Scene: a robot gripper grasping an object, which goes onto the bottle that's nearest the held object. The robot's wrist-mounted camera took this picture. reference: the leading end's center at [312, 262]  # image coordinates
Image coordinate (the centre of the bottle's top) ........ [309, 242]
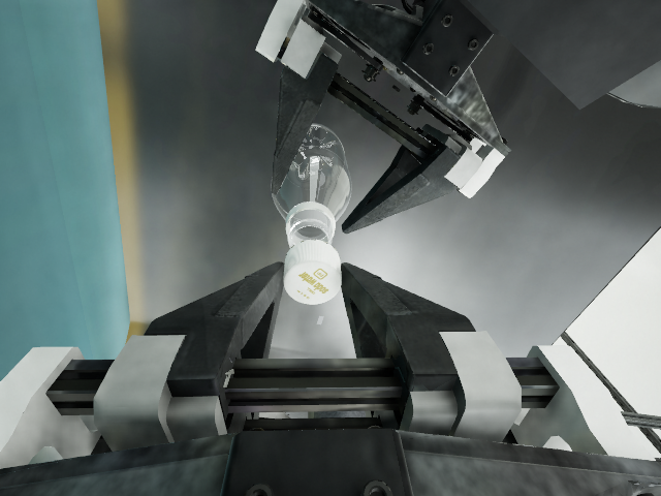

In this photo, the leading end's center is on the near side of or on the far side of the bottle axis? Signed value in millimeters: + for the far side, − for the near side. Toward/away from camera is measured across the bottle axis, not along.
4.2

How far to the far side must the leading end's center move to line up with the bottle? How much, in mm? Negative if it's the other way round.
-4.2

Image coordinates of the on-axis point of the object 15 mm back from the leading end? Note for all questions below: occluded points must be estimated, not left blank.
[312, 279]

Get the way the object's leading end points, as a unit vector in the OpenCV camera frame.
[-0.05, -0.55, 0.83]

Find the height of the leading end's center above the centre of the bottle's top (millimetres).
13.6 mm

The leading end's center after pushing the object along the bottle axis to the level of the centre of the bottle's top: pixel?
[312, 249]
